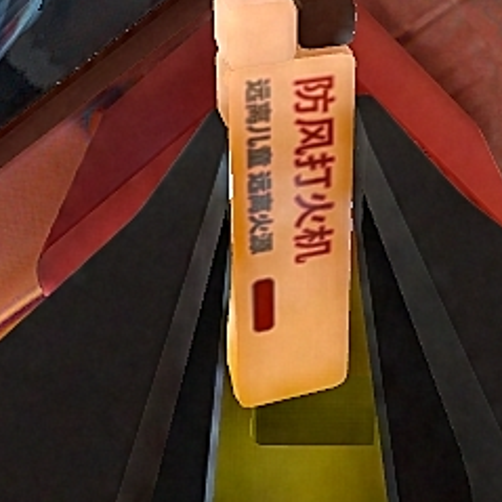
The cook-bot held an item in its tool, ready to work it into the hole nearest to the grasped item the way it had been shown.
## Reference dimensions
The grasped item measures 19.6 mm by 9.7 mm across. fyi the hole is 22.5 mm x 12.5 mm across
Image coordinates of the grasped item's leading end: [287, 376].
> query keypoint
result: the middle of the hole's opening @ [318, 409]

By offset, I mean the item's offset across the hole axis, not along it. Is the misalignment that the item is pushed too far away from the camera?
Yes

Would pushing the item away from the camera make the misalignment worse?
Yes

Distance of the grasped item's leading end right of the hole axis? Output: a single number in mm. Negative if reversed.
-5.5

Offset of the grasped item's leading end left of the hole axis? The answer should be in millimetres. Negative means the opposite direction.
5.5

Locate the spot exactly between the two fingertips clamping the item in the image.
[292, 133]

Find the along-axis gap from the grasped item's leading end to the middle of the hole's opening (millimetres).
1.2 mm

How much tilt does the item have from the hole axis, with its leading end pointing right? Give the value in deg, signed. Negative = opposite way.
1

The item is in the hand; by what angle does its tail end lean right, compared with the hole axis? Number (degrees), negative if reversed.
-1

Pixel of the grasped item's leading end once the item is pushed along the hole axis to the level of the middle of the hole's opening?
[287, 381]

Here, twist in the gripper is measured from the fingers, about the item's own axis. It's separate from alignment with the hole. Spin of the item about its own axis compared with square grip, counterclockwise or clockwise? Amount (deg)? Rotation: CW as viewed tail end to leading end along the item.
Counterclockwise, 14°

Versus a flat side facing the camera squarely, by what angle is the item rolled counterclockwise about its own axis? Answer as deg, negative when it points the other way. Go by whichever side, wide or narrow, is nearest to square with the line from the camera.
15

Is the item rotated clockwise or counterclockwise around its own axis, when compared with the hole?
Counterclockwise

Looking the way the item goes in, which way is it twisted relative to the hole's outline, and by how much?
Counterclockwise, 15°

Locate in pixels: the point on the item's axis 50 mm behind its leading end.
[285, 124]
